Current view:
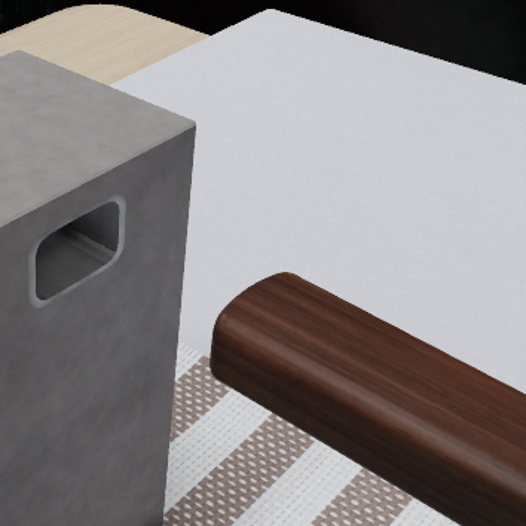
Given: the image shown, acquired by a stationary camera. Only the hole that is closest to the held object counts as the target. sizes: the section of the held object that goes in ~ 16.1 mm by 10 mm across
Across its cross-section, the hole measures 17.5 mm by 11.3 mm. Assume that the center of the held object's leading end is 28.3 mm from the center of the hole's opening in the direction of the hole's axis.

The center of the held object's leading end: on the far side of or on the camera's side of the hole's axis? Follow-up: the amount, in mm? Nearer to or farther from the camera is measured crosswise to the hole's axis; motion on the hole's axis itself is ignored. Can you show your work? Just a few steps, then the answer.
Leading end at (238, 316), hole at (78, 250)
Gap along the axis ≈ 28.3 mm
Pushed straight in, it lands at (76, 228)
Its miss has a component of 12.7 px towards the camera
Scale that way ≈ 3.96 px/mm
Offset = 12.7 / 3.96 = 3.2 mm
So: Camera's side, 3.2 mm
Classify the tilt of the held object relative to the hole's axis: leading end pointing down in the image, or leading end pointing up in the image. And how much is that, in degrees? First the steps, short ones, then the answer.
Leading end at (238, 316)
30 mm back along its center line: (468, 445)
If it were straight, that would be at (470, 442)
The difference has a component of 3.7 px down in the image
At about 9.39 px/mm, that's 3.7 / 9.39 = 0.4 mm
Its rear end leans asin(0.4 / 30) = 1° that way, so its leading end points up in the image
So: Up, 1 degree
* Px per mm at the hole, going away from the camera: 3.9
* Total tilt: 1 degree
